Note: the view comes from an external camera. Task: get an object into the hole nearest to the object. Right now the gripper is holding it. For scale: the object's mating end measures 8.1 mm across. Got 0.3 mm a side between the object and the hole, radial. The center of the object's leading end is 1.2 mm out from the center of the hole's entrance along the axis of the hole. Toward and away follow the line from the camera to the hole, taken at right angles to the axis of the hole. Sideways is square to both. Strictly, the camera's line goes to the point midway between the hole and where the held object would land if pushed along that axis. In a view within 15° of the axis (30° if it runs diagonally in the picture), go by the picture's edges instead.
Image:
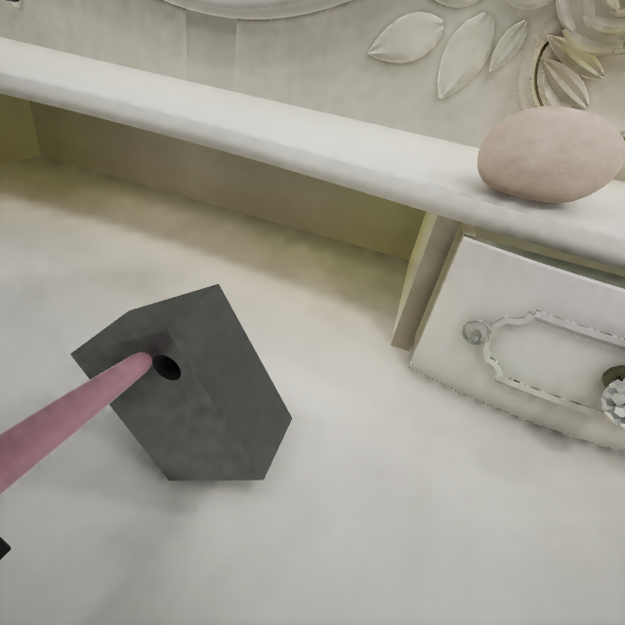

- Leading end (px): (148, 356)
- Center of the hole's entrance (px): (166, 367)
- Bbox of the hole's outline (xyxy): [152, 355, 181, 380]
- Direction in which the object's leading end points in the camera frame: [0.47, -0.47, 0.75]
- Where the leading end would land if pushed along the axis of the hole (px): (151, 354)
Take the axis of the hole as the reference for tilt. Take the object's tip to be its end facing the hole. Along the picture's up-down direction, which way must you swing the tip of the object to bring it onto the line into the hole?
Upward
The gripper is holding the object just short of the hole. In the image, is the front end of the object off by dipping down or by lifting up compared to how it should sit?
down
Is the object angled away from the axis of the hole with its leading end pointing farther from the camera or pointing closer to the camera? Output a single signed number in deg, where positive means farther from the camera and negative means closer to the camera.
-8
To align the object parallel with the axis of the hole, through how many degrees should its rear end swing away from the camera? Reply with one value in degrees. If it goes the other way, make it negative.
-8
